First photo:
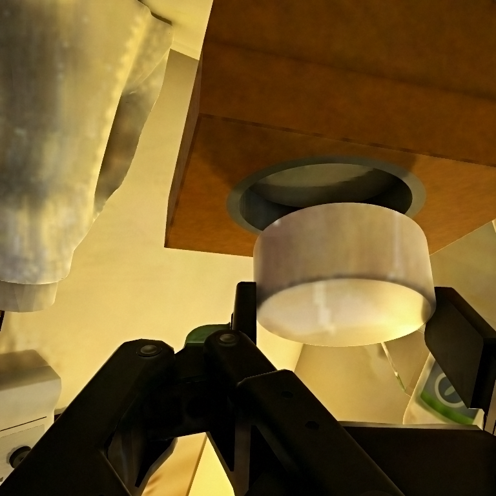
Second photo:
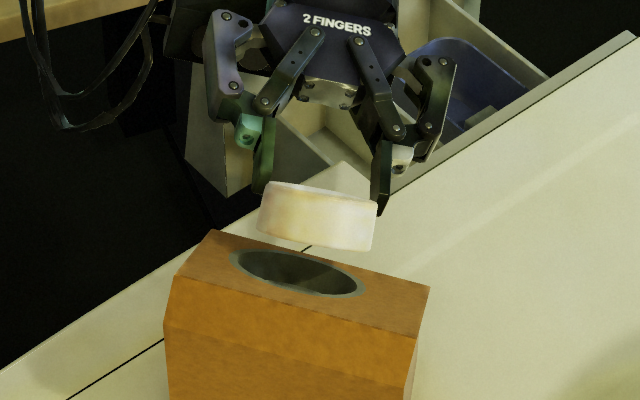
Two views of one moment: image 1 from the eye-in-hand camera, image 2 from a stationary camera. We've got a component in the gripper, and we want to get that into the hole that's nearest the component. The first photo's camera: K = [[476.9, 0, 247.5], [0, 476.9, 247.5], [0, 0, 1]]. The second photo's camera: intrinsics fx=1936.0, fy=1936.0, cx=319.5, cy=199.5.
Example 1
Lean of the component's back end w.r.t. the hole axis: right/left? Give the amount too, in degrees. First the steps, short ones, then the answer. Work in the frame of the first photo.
Leading end at (337, 250)
20 mm back along its center line: (340, 300)
If it were straight, that would be at (340, 303)
The difference has a component of 0.8 px right
At about 2.92 px/mm, that's 0.8 / 2.92 = 0.3 mm
Its back end leans asin(0.3 / 20) = 1° that way, so its leading end points left
Answer: Right, 1°
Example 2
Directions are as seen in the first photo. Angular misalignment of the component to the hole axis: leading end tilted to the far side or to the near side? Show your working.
If it were straight, the component would be seen about 69° from end-on
It's seen about 59° from end-on
Its back end leans 69 - 59 = 10° to the near side, so its leading end points to the far side
Answer: Far side
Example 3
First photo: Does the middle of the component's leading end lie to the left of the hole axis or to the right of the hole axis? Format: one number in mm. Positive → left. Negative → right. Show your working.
Leading end at (337, 250), hole at (323, 208)
Gap along the axis ≈ 18.0 mm
Pushed straight in, it lands at (335, 206)
Its miss has a component of 11.8 px right
Scale that way ≈ 2.65 px/mm
Offset = 11.8 / 2.65 = 4.5 mm
Answer: -4.5
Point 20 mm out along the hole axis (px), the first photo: (325, 256)
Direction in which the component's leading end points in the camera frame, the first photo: [0.03, -0.86, 0.51]
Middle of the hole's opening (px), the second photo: (297, 272)
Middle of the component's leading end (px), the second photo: (312, 240)
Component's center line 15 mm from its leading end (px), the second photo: (317, 213)
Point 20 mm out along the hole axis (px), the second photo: (306, 237)
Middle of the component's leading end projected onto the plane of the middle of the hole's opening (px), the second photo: (304, 273)
